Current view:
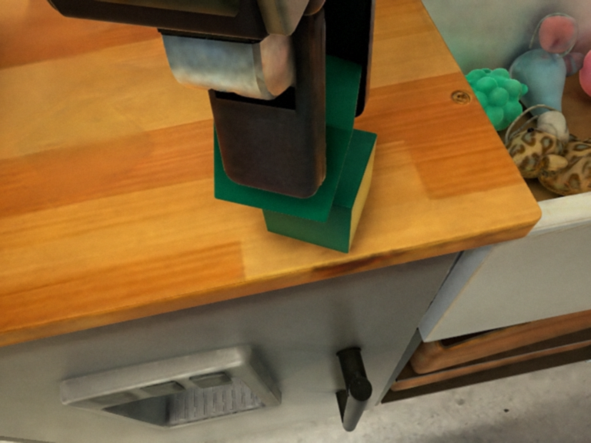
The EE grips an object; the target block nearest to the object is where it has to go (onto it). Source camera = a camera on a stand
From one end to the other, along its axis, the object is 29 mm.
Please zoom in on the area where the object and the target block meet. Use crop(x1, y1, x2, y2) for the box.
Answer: crop(110, 90, 420, 400)
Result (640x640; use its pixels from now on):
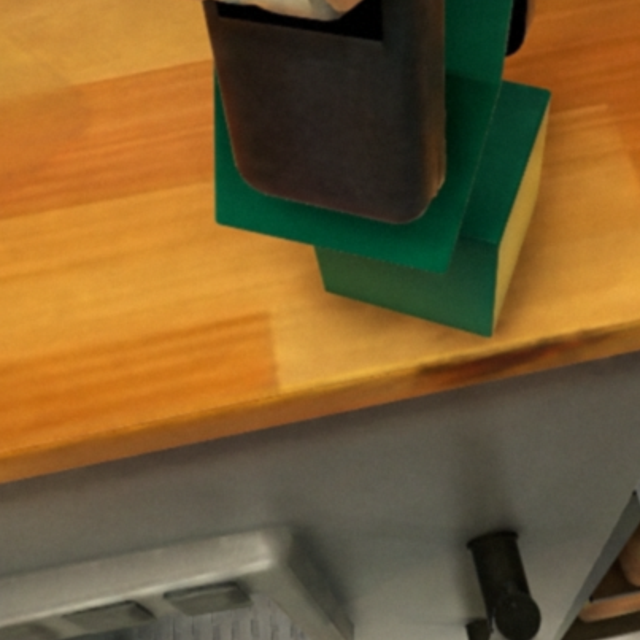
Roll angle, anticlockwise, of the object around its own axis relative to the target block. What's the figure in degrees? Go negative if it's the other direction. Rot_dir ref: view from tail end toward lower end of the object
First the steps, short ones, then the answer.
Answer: Across its lower end, its midline runs from (246, 150) to (459, 198)
Matched to the target block, that would run from (252, 139) to (456, 209)
So it's rolled about 9° anticlockwise
Answer: +9
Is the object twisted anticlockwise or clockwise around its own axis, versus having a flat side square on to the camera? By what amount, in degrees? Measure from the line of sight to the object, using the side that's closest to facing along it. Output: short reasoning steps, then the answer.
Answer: Across its lower end, its midline runs from (246, 150) to (459, 198)
Square to the camera, that would run from (243, 157) to (460, 190)
So it's rolled about 6° clockwise
Answer: Clockwise, 6°
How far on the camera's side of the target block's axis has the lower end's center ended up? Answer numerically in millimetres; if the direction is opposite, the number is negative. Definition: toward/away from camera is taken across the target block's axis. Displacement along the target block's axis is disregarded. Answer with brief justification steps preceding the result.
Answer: Lower end at (352, 174), target block at (428, 139)
Gap along the axis ≈ 7.6 mm
Pushed straight on, it lands at (358, 206)
Its miss has a component of 59.8 px nearer to the camera
Scale that way ≈ 5.62 px/mm
Offset = 59.8 / 5.62 = 10.6 mm
Answer: +10.6
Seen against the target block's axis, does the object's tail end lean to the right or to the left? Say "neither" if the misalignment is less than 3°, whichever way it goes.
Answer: Right
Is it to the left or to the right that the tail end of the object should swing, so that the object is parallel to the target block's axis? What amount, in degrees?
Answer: Left, 12°
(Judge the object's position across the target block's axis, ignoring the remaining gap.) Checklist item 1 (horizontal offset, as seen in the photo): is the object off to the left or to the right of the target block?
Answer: Left
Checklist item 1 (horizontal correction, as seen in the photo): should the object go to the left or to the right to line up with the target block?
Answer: Right
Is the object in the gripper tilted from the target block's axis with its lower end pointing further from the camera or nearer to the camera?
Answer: Nearer
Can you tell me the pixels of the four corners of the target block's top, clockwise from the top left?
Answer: (367, 48), (553, 87), (499, 246), (296, 194)
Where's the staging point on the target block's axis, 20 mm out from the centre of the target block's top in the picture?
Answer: (424, 39)
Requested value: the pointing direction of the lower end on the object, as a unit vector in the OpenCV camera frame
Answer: [-0.13, 0.66, 0.74]
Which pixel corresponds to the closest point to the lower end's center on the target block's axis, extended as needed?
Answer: (426, 104)
